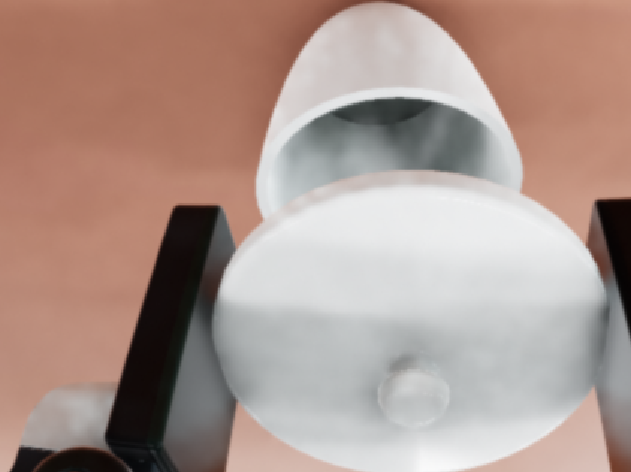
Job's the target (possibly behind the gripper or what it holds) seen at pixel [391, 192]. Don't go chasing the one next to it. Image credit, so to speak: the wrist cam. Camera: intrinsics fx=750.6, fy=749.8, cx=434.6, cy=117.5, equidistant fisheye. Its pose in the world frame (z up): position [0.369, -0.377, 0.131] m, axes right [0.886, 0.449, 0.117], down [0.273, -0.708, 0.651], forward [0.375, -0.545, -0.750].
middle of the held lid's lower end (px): (411, 335)
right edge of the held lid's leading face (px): (604, 317)
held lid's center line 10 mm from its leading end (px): (413, 390)
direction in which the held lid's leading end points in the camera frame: [-0.04, -0.45, 0.89]
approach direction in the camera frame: [-0.12, -0.65, 0.75]
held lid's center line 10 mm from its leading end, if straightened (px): (419, 401)

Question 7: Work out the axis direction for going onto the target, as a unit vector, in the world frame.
[0.00, 0.00, -1.00]

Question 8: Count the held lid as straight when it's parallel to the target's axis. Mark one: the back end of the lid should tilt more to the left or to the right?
right

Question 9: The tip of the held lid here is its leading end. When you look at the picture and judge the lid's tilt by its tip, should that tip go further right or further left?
The tip should go further left.

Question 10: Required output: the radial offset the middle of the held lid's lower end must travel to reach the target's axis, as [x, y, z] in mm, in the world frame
[1.1, -3.5, 0.0]

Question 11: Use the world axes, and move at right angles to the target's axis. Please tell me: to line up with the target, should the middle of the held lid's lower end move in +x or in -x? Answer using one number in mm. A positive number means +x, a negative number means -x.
+1.1

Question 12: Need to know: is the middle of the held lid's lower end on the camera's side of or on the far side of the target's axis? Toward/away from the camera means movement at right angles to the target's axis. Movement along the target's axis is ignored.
camera's side

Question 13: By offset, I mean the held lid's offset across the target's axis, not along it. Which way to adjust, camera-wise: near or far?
Far.

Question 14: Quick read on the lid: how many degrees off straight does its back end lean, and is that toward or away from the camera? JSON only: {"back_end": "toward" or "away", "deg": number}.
{"back_end": "toward", "deg": 14}

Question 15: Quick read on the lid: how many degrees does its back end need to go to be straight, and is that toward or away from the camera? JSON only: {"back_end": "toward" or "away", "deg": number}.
{"back_end": "away", "deg": 14}

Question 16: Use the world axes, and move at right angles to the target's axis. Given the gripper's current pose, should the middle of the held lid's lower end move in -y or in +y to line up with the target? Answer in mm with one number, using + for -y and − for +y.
+3.5
